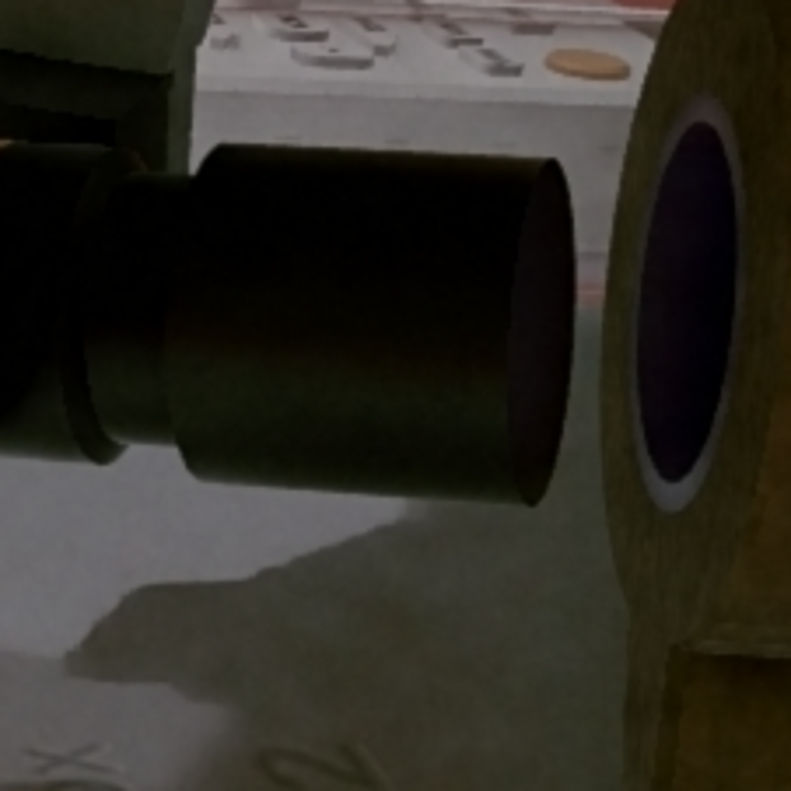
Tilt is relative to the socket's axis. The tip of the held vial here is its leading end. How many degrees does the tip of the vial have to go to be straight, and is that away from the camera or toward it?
23.1°, away from the camera
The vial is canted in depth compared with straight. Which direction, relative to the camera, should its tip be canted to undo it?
Away from the camera
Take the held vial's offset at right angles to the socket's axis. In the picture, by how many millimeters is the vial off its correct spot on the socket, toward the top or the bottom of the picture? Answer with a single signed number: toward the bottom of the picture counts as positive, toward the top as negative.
+2.2 mm
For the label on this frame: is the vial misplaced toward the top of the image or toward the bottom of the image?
Bottom
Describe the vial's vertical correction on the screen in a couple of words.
Move it up
